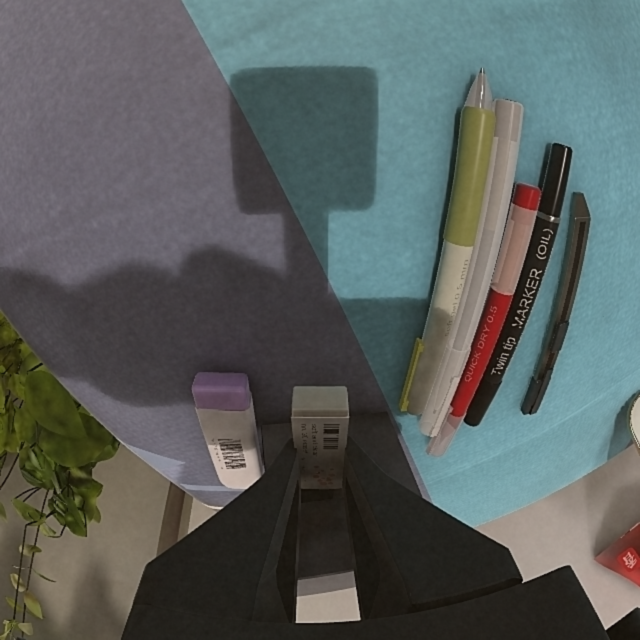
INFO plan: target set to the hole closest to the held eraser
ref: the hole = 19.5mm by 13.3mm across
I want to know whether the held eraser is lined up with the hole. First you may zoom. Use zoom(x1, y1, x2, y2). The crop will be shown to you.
zoom(250, 360, 430, 540)
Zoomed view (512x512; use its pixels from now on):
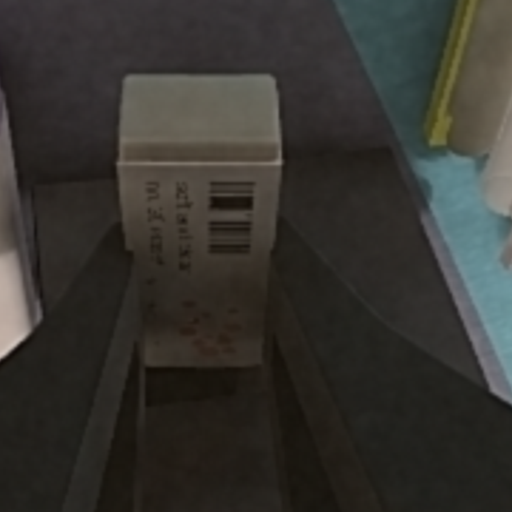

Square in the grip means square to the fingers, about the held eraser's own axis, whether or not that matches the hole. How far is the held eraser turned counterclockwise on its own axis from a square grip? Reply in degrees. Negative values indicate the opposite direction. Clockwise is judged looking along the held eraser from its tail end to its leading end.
-2.4

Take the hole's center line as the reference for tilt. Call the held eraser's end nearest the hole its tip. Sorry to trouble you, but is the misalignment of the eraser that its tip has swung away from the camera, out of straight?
Yes

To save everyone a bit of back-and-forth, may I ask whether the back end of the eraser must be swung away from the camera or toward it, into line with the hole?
Away

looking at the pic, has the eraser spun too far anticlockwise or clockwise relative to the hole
clockwise

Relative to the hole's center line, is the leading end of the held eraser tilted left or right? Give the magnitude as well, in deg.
3.2° right

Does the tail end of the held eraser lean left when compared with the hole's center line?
yes

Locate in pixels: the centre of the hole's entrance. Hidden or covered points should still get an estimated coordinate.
(195, 360)

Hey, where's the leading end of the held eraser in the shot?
(200, 339)

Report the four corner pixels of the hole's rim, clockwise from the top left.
(122, 329), (252, 313), (271, 389), (135, 408)

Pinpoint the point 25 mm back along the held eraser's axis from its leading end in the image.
(200, 247)

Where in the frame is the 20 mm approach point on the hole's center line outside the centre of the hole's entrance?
(204, 291)

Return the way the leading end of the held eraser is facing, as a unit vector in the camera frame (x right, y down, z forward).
[0.00, 0.81, 0.58]

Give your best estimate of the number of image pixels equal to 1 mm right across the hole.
6.9

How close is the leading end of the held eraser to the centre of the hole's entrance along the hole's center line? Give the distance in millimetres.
6.1 mm

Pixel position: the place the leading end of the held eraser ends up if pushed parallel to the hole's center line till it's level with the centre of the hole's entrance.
(198, 359)

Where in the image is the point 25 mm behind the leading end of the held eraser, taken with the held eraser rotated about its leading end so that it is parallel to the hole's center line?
(212, 242)
